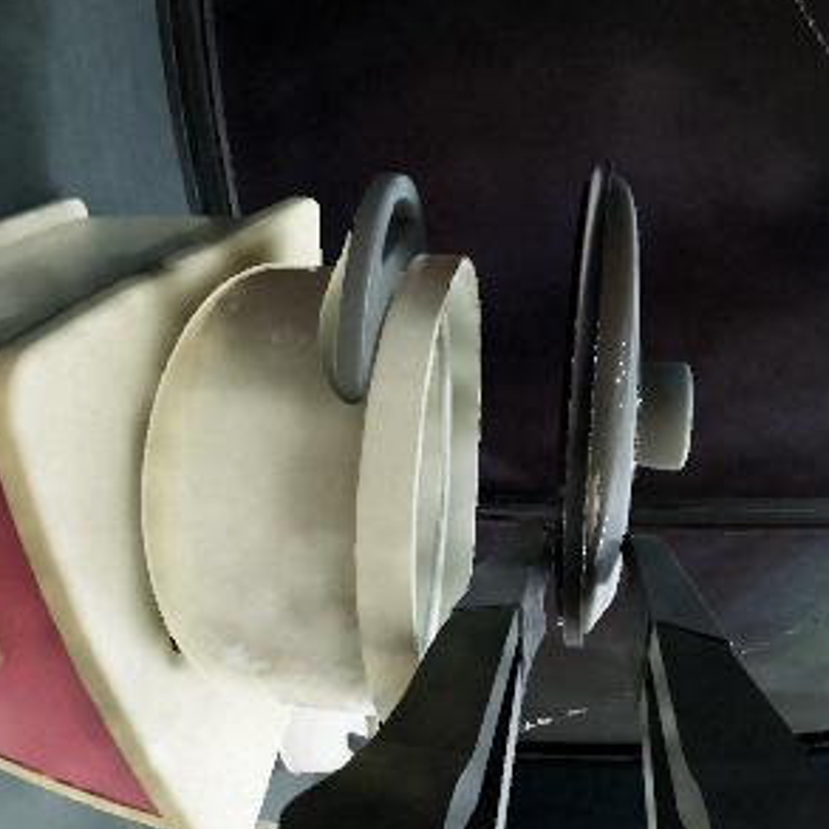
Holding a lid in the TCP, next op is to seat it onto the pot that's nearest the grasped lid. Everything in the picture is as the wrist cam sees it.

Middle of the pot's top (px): [456, 499]
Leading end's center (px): [574, 402]
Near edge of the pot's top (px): [414, 524]
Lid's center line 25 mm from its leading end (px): [673, 407]
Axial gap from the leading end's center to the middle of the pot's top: 27.6 mm
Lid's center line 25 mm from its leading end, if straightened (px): [671, 407]
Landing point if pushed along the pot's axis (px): [465, 395]
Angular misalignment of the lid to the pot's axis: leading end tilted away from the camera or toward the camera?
Away
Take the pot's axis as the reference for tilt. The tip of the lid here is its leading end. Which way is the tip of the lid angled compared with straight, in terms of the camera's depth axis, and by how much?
Away from the camera, 5°
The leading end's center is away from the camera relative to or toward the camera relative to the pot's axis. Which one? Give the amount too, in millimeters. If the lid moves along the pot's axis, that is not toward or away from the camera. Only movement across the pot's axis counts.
Hard to tell from this view: somewhere between 1.0 mm toward and 20.0 mm away. I'd look again from closer, or from another side.
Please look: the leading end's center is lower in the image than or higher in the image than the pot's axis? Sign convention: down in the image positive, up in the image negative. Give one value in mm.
-25.7
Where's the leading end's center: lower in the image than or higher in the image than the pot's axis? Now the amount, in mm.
Higher, 25.7 mm
